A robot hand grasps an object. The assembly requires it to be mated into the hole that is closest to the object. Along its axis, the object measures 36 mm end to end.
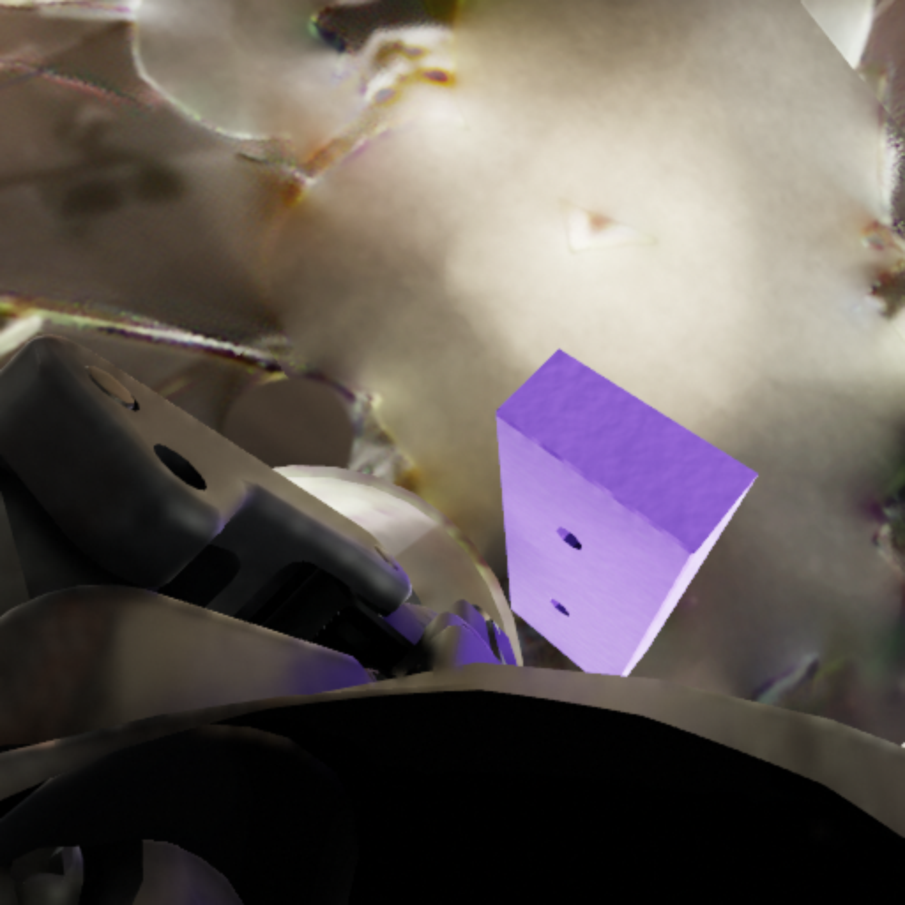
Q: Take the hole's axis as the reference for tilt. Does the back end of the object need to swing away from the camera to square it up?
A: Yes
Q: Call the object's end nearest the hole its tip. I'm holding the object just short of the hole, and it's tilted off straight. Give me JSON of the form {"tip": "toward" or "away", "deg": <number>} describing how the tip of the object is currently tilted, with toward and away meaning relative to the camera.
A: {"tip": "away", "deg": 8}
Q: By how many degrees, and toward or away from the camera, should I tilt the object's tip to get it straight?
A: 8 degrees, toward the camera.
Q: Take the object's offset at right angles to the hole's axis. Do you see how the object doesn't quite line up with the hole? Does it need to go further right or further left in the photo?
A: It needs to go further right.
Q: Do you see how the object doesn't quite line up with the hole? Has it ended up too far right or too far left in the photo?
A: It's ended up too far left.
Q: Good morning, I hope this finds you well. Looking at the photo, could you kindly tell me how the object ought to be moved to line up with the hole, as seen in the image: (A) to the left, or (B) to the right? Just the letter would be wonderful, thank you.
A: B
